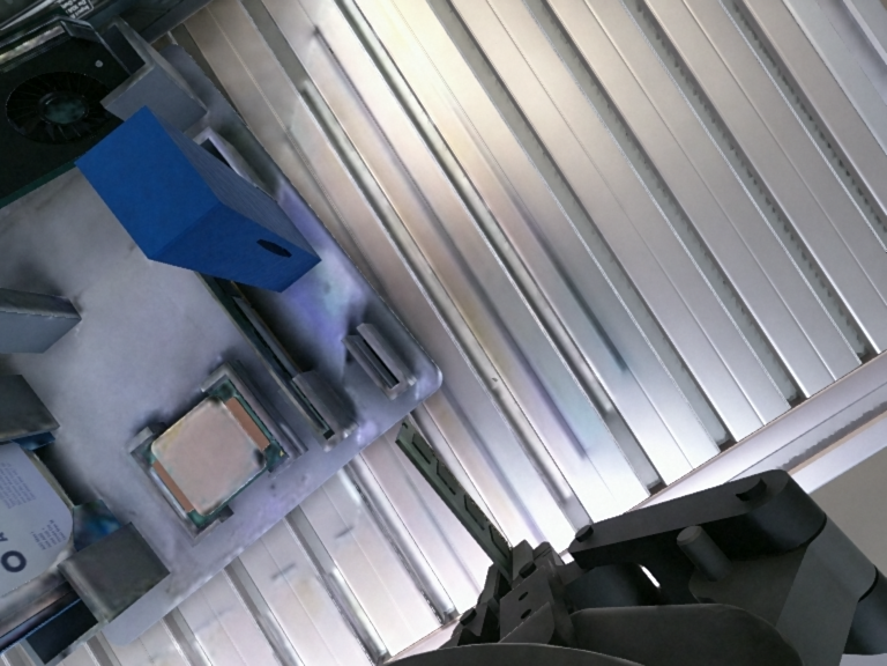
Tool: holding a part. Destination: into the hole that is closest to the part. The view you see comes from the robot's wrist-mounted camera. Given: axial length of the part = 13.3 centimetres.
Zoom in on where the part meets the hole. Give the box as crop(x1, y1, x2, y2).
crop(70, 110, 560, 600)
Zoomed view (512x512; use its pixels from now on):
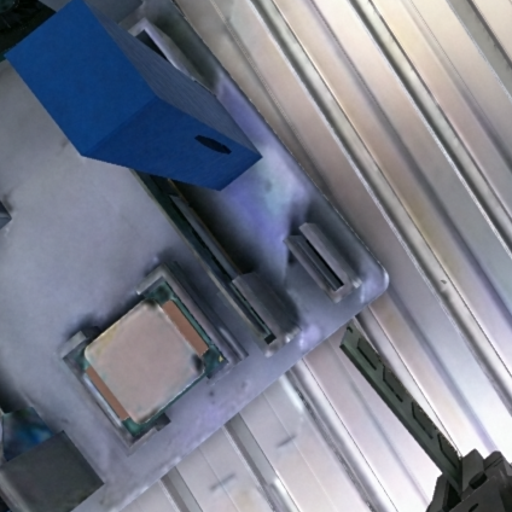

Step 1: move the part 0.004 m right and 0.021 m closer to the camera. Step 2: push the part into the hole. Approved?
No. That move goes the wrong way. Tilt the part's rear end 3° closer to the camera, pivoting on its leading end. Move the part 0.004 m right and 0.021 m farther from the camera. Then push it straight in.
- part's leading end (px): (345, 332)
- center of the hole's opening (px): (214, 145)
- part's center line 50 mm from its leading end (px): (442, 451)
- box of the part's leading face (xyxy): [339, 320, 351, 346]
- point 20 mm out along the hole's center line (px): (247, 187)
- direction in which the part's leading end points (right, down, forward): [-0.63, -0.78, -0.03]
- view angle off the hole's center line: 68°
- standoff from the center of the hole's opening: 0.083 m
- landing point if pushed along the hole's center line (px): (190, 132)
